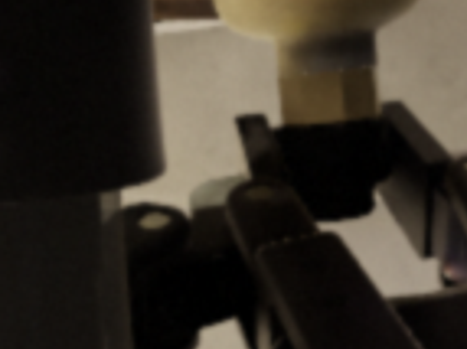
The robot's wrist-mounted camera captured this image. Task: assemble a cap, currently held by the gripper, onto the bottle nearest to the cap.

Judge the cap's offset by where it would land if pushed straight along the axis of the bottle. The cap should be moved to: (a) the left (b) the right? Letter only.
b
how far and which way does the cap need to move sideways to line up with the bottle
1.7 mm right
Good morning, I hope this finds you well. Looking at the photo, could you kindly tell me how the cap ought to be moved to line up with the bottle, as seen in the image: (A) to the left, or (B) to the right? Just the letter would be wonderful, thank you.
B
